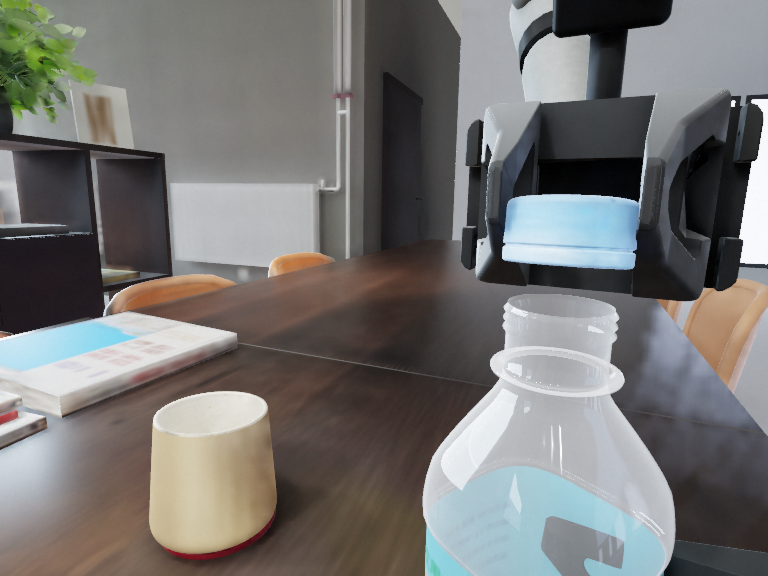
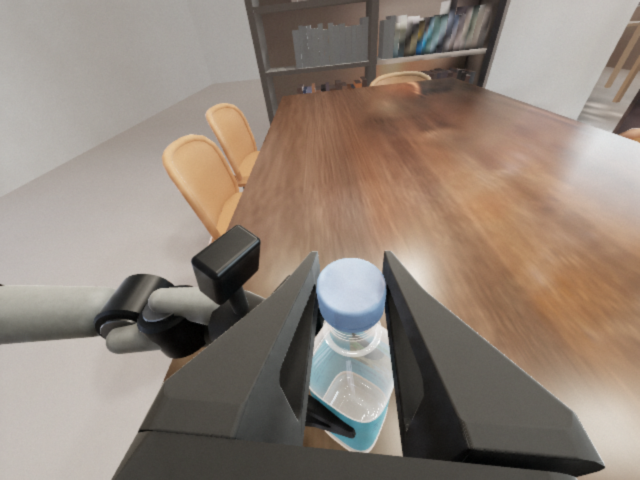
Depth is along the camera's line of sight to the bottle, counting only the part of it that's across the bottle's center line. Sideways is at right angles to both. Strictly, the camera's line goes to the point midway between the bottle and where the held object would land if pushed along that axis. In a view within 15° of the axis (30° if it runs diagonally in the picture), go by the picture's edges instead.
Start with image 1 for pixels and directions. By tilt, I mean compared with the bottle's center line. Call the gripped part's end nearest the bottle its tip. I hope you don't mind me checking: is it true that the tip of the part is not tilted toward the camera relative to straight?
No
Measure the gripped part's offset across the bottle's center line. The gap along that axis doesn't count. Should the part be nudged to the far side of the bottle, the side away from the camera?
No
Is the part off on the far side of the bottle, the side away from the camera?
Yes
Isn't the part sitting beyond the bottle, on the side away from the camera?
Yes
